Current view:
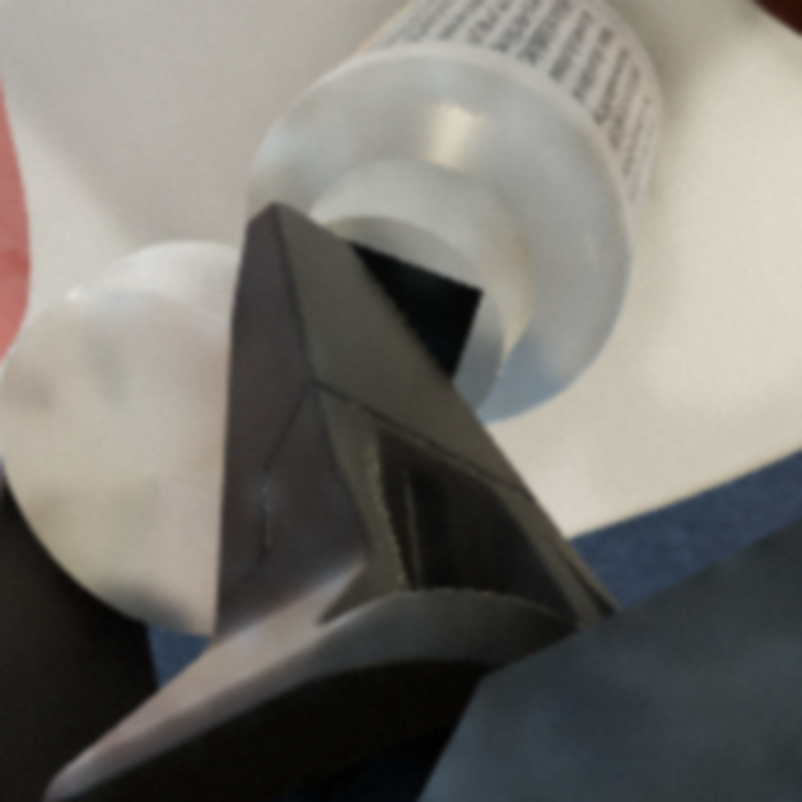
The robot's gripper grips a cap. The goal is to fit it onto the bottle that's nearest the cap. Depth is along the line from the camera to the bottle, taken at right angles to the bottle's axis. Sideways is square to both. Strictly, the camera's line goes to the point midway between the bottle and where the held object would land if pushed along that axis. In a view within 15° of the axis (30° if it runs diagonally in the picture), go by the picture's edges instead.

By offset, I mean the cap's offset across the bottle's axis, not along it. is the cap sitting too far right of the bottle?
no
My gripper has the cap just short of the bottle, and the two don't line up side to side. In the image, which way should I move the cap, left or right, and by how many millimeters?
Right, 10 mm
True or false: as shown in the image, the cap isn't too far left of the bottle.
False
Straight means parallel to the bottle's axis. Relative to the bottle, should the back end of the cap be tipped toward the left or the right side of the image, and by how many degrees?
Toward the right side, 6.5 degrees
